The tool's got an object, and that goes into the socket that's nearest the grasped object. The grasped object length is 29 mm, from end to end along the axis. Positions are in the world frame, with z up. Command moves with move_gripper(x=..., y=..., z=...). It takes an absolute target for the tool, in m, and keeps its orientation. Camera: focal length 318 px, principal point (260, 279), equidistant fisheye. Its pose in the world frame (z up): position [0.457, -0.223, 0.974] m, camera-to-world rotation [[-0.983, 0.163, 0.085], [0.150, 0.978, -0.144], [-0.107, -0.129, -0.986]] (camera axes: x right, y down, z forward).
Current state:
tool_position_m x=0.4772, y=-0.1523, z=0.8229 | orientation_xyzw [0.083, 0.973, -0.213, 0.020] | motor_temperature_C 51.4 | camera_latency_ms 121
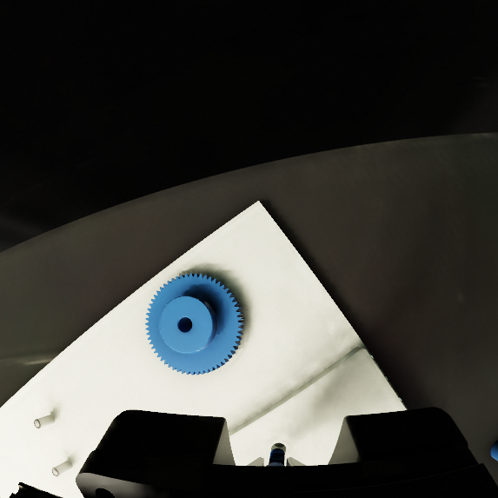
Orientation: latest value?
[0.083, 0.973, -0.213, 0.020]
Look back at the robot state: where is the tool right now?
x=0.4772, y=-0.1523, z=0.8229
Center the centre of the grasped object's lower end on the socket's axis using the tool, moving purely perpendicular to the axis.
move_gripper(x=0.4775, y=-0.1500, z=0.8229)
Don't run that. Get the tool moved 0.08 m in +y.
move_gripper(x=0.4772, y=-0.0723, z=0.8229)
